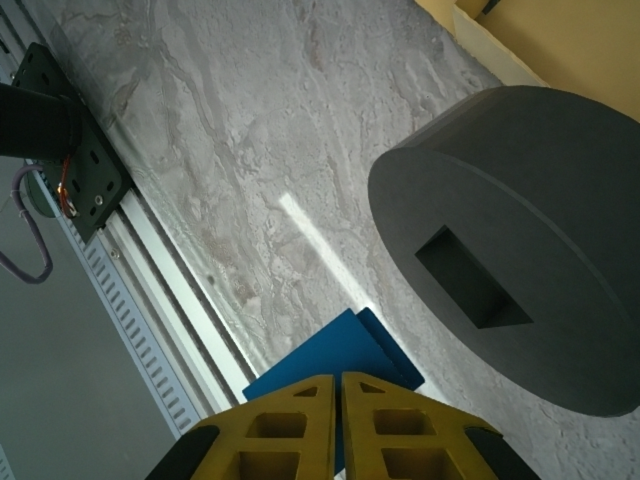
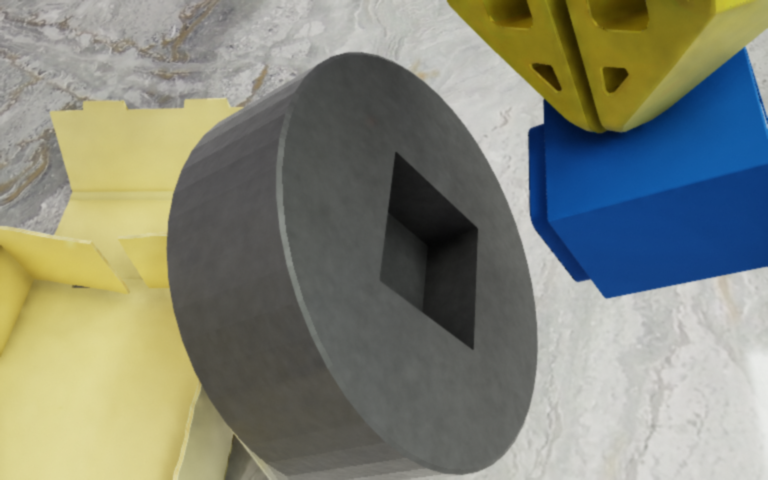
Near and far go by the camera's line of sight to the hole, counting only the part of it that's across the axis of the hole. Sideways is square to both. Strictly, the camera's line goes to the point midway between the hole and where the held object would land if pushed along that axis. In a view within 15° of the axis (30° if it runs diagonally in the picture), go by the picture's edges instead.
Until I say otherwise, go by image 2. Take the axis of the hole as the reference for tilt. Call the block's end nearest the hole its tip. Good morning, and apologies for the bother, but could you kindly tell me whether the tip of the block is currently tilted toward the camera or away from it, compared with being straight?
Toward
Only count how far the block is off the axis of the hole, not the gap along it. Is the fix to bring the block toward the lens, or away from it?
Away from the lens, 1.2 mm.
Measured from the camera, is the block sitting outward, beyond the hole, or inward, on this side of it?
Inward
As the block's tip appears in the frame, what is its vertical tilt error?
Tip tilted up
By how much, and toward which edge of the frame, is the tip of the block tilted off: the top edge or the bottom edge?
4° toward the top edge
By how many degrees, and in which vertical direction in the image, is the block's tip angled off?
4° up
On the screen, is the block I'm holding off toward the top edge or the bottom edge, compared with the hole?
top
